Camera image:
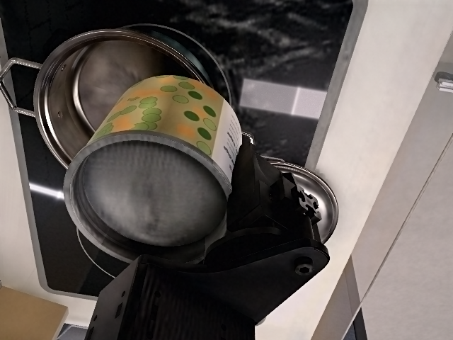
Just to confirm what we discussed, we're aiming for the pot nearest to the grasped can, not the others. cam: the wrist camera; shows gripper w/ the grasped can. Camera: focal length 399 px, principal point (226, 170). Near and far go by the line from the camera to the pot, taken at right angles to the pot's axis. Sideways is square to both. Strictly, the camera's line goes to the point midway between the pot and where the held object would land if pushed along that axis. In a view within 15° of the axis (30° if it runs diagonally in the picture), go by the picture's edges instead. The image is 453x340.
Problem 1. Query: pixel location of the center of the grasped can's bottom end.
(176, 137)
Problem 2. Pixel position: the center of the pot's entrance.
(128, 127)
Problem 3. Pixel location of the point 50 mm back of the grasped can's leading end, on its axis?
(152, 201)
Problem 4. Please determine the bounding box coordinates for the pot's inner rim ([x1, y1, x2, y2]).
[40, 37, 216, 197]
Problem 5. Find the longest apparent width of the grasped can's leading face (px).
133 px
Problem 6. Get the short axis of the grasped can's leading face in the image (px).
111 px
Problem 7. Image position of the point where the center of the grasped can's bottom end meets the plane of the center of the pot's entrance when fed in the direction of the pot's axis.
(180, 127)
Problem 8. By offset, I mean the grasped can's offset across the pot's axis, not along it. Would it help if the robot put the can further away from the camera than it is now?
Yes
